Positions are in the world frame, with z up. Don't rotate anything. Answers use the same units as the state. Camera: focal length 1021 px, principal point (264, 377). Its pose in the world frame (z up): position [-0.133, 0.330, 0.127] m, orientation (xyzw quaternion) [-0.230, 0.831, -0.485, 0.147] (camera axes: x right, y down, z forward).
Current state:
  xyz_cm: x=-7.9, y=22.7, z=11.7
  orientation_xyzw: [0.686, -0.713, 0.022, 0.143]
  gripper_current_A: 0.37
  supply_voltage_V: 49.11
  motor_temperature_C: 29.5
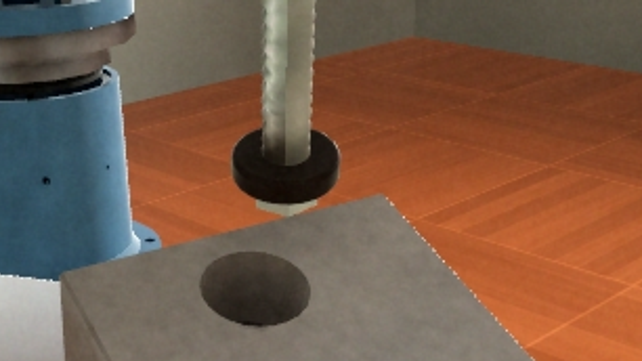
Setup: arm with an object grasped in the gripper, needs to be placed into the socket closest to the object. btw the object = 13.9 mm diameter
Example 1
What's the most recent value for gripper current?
0.37 A
